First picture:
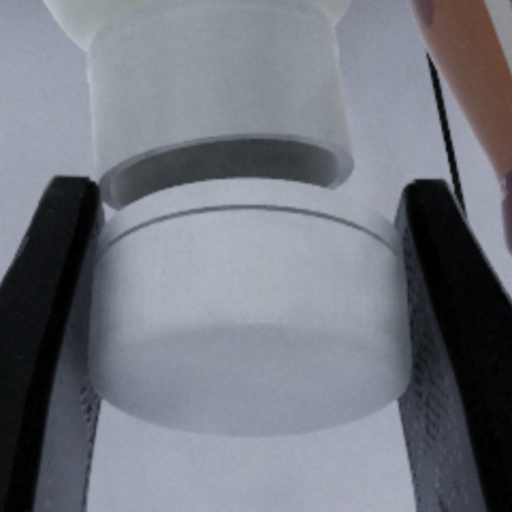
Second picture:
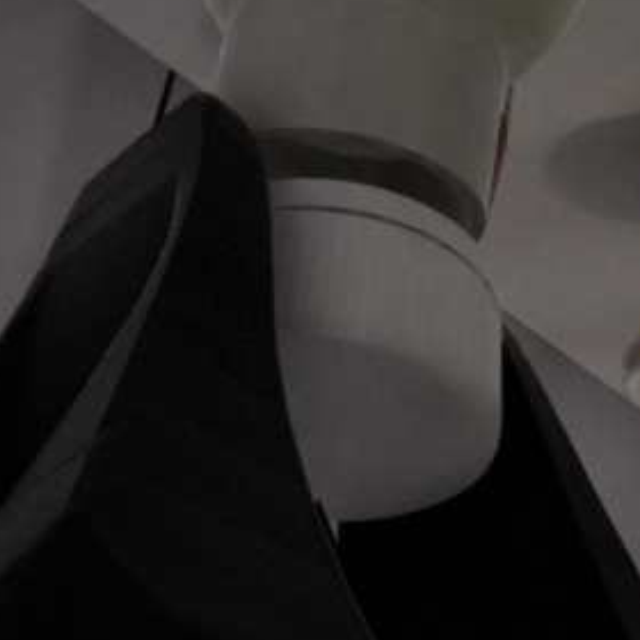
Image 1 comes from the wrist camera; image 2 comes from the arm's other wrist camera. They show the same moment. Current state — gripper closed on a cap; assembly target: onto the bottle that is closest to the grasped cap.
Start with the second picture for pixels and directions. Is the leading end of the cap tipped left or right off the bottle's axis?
left
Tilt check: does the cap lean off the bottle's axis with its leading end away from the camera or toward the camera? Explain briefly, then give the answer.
If it were straight, the cap would be seen about 68° from end-on
It's seen about 53° from end-on
Its rear end leans 68 - 53 = 15° toward the camera, so its leading end points away from the camera
Answer: away
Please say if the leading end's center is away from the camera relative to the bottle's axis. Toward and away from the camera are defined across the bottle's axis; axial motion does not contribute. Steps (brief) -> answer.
The second picture: leading end at (321, 300), bottle at (337, 206)
The first picture: leading end at (249, 263), bottle at (226, 182)
Let g be the gap along the axis, d the offset away from the second picture's camera, and s the offset to the right in the second picture
s ≈ 0.3 mm
In the second picture it looks 10.5 mm out along the axis: 0.9 g + 0.44 d = 10.5
In the first picture it looks 1.7 mm across the axis (right is positive): 0.61 d + 0.79 s = 1.7
Solving: g = 10.5 mm, d = 2.4 mm
Answer: yes
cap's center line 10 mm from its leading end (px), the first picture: (249, 334)
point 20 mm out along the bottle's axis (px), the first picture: (244, 334)
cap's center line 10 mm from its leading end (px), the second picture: (314, 376)
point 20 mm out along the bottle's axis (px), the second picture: (305, 374)
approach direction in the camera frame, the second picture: [0.18, -0.88, 0.43]
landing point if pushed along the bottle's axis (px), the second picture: (338, 215)
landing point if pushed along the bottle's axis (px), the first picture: (239, 185)
